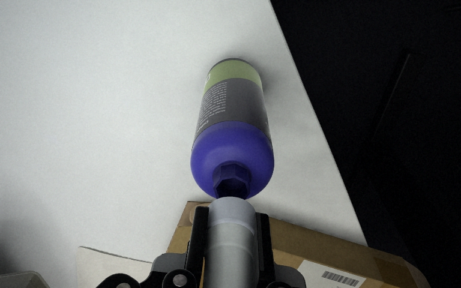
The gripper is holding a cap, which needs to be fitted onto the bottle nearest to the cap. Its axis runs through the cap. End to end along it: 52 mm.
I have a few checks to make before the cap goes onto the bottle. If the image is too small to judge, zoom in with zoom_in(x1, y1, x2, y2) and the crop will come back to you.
zoom_in(140, 108, 320, 288)
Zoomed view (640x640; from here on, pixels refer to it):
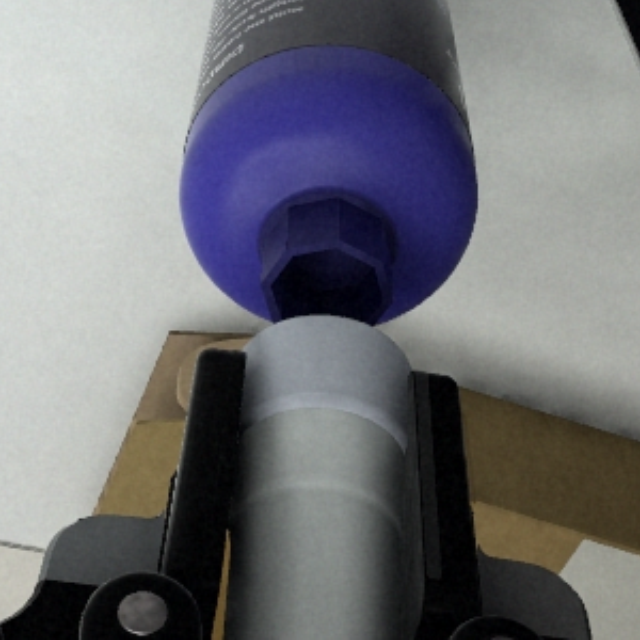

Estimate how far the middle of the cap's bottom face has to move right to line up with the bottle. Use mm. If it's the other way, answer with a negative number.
0

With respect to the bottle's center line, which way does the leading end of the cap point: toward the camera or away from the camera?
toward

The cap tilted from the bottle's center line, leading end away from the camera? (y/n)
no

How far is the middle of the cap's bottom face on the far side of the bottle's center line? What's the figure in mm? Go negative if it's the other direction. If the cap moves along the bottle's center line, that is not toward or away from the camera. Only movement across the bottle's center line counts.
+3

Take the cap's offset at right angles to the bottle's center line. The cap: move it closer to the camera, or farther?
Closer
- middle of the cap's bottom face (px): (323, 377)
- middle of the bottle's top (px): (327, 294)
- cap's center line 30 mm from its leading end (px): (313, 566)
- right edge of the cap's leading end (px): (413, 380)
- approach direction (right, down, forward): [0.01, -0.52, 0.86]
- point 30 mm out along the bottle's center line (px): (325, 443)
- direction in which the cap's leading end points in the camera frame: [0.04, -0.59, 0.80]
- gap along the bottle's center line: 15 mm
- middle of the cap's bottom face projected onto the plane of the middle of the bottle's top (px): (324, 309)
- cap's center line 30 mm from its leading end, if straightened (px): (320, 552)
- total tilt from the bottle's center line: 6 degrees
